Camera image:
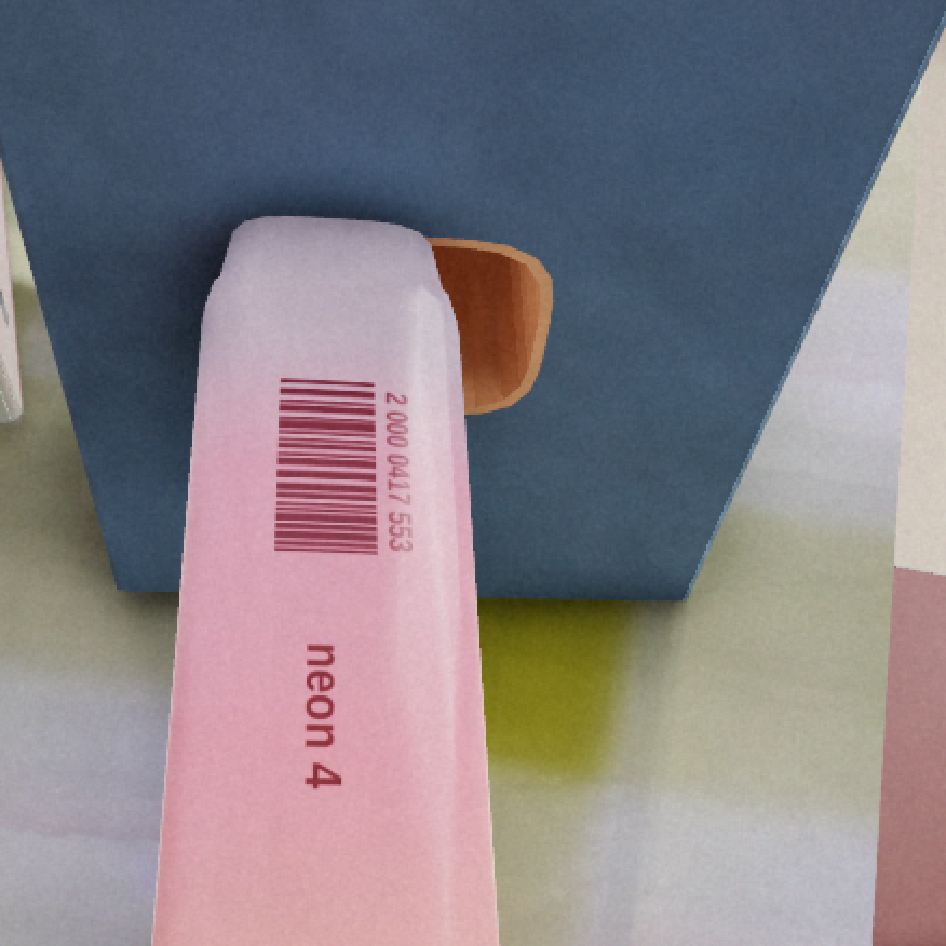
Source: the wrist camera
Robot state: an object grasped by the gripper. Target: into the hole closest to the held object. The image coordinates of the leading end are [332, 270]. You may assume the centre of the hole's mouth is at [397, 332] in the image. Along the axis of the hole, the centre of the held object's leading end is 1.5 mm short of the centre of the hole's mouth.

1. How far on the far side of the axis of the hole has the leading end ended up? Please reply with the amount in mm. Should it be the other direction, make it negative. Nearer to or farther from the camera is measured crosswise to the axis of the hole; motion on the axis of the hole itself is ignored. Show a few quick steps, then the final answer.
Leading end at [332, 270], hole at [397, 332]
Gap along the axis ≈ 1.5 mm
Pushed straight in, it lands at [332, 260]
Its miss has a component of 73.2 px toward the camera
Scale that way ≈ 8.92 px/mm
Offset = 73.2 / 8.92 = 8.2 mm
So: -8.2
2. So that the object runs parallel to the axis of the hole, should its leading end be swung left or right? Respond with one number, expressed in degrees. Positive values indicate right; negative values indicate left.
-1
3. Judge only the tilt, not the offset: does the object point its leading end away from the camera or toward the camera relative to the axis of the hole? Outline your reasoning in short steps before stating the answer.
Leading end at [332, 270]
50 mm back along its center line: [329, 646]
If it were straight, that would be at [341, 680]
The difference has a component of 32.5 px toward the camera
At about 7.21 px/mm, that's 32.5 / 7.21 = 4.5 mm
Its back end leans asin(4.5 / 50) = 5° that way, so its leading end points away from the camera
So: Away
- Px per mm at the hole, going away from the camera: 8.3
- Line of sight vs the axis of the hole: 39°
